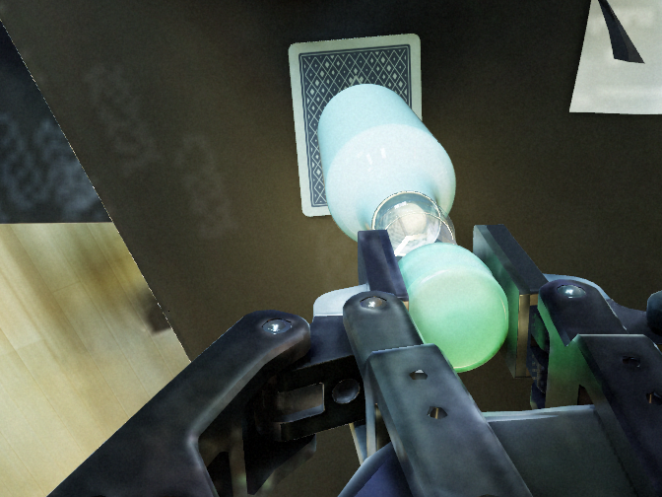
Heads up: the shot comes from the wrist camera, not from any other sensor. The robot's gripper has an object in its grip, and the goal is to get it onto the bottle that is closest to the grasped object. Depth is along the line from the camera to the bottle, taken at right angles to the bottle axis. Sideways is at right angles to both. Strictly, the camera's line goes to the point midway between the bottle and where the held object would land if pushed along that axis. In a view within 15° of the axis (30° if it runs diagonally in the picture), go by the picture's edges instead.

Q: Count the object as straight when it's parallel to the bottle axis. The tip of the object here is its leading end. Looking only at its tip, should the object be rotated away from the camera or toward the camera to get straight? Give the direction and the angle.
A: Toward the camera, 9°
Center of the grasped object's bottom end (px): (438, 293)
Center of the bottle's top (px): (425, 266)
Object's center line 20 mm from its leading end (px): (455, 321)
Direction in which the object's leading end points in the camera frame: [-0.02, -0.19, 0.98]
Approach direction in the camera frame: [-0.05, -0.35, 0.94]
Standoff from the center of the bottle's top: 20 mm
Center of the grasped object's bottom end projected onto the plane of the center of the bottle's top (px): (423, 260)
